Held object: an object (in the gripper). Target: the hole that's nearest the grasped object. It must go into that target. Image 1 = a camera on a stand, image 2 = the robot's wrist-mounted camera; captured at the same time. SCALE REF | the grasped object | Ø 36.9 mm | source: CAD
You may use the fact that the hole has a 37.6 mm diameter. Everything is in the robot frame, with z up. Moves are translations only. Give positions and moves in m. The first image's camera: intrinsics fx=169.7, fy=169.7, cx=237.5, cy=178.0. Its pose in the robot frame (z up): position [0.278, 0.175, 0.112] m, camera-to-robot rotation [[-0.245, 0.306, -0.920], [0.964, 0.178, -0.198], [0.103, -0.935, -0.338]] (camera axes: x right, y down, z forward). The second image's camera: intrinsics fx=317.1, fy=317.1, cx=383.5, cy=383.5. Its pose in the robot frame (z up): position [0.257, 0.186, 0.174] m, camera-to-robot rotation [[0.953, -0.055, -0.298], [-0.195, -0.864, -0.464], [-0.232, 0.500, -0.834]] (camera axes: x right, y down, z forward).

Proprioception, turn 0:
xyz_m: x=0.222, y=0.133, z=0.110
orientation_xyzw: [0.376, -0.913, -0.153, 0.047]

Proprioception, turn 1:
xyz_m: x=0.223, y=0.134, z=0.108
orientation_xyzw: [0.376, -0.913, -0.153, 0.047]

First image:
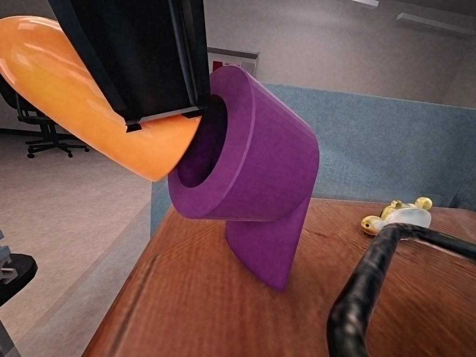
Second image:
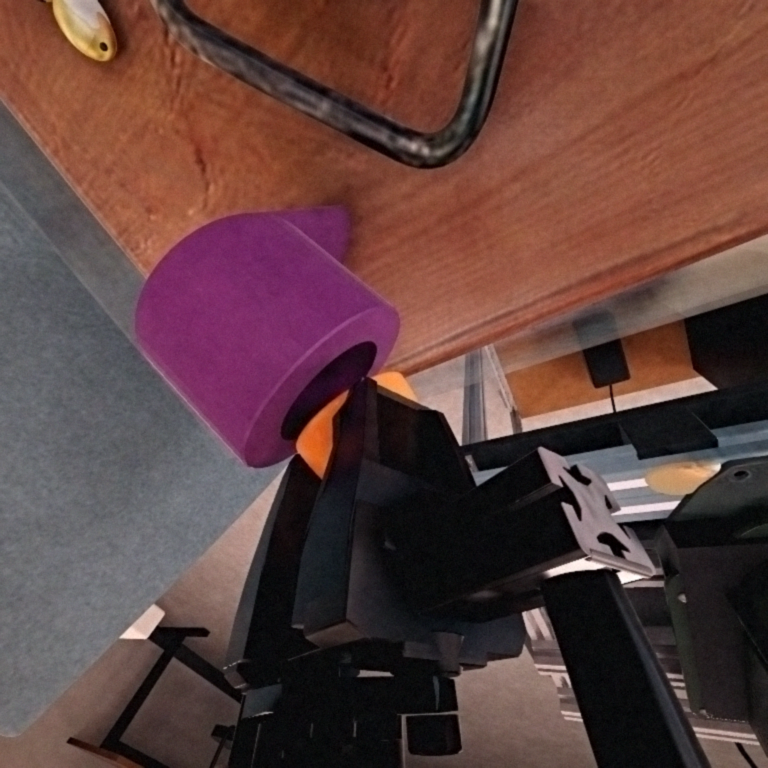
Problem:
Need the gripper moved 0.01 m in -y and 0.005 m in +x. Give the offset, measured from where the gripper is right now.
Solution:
x=0.005, y=-0.010, z=0.000

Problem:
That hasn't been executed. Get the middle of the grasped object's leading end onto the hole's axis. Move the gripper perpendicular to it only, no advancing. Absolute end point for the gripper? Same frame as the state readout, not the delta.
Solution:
x=0.224, y=0.136, z=0.110

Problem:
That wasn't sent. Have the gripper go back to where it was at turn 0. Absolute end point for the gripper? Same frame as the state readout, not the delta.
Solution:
x=0.222, y=0.133, z=0.110

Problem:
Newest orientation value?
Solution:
[0.376, -0.913, -0.153, 0.047]
